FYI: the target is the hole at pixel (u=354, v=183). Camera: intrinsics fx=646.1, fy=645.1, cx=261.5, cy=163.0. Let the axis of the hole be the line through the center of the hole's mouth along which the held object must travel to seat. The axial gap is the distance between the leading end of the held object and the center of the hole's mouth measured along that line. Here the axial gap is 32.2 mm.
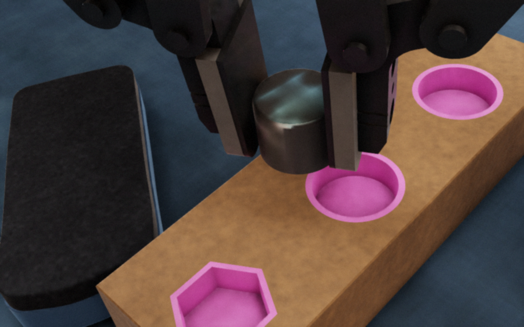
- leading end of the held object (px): (300, 144)
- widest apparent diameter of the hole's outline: 87 px
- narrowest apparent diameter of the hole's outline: 63 px
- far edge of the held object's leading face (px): (300, 117)
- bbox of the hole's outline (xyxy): [312, 153, 398, 216]
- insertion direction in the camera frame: [0.11, 0.70, 0.71]
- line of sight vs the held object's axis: 46 deg
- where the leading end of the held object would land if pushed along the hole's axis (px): (307, 220)
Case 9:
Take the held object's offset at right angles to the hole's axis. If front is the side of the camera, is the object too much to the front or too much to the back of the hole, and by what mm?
Too much to the front, 14.2 mm.
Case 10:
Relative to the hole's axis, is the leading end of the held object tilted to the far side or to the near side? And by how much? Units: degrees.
far side, 1 deg
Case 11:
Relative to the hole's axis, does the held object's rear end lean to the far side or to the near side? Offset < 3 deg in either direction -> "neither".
neither
